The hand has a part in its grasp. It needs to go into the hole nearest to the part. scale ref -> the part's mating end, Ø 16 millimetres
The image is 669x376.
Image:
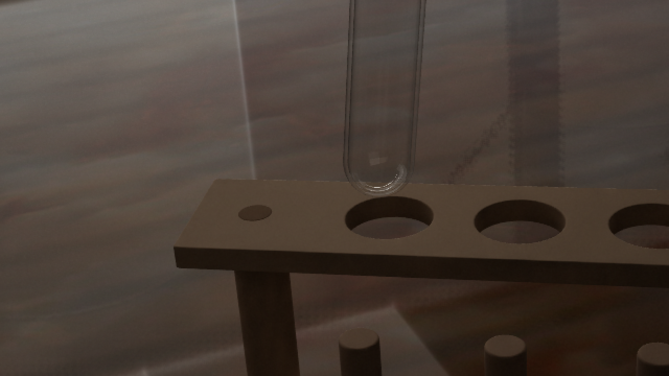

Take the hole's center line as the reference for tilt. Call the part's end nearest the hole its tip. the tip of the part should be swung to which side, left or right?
right

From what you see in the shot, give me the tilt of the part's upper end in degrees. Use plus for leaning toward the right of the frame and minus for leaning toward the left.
6°

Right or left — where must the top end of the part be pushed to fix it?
It must be pushed to the left.

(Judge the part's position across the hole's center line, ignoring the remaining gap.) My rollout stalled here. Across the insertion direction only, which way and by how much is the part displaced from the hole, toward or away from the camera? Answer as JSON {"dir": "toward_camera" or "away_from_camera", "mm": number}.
{"dir": "away_from_camera", "mm": 6}

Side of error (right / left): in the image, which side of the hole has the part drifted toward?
Left
